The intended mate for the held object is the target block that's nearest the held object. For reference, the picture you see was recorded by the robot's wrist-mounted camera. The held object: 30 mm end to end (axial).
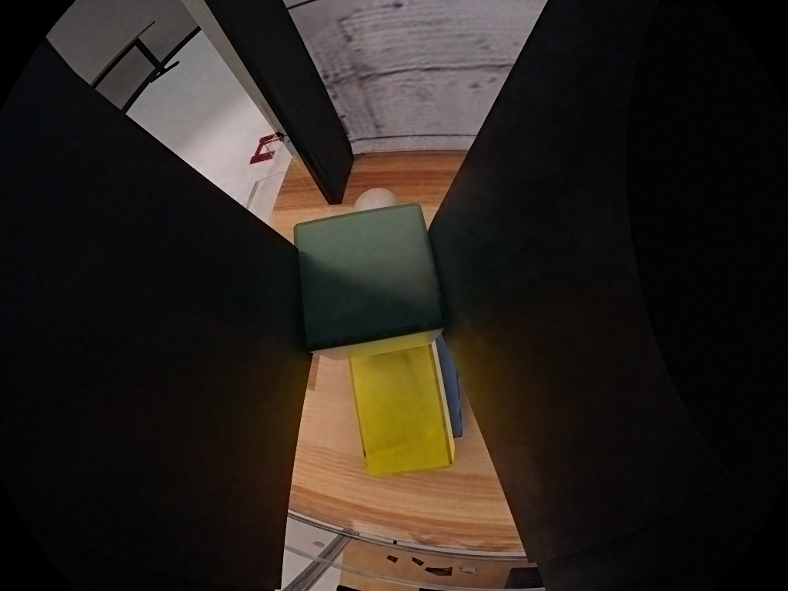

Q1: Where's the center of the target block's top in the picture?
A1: (394, 387)
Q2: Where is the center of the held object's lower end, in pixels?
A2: (375, 304)
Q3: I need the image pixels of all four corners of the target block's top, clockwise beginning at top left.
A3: (341, 309), (421, 291), (454, 468), (366, 478)
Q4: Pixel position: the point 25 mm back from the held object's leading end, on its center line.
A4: (367, 277)
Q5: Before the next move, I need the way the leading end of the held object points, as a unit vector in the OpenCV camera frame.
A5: [0.01, 0.27, 0.96]
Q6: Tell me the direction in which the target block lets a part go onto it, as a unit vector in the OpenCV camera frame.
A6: [0.21, 0.29, 0.94]
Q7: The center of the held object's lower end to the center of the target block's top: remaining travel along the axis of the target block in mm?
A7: Unclear when looking along the axis: probably 11 to 22 mm. A look from the side would settle it.
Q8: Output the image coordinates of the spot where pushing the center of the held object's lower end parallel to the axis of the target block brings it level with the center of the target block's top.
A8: (386, 315)
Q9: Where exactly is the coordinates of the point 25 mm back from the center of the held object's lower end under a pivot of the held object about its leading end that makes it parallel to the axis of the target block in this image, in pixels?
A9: (345, 275)
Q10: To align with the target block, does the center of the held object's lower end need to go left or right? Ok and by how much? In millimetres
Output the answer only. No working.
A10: right, 2.6 mm
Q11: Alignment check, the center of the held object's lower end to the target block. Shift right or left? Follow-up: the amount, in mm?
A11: right, 2.6 mm
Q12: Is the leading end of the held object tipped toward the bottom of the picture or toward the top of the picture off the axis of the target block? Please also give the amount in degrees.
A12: up, 1 degree
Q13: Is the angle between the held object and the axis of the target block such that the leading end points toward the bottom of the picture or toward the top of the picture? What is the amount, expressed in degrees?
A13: up, 1 degree
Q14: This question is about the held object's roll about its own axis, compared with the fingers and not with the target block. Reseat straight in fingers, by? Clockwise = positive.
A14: +2°
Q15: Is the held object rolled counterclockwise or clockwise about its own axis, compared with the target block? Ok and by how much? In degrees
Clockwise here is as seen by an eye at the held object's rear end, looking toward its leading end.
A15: 0 degrees
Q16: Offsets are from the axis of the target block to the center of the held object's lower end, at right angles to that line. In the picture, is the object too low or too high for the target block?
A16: It's too high in the picture.
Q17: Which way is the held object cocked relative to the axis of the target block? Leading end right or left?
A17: left
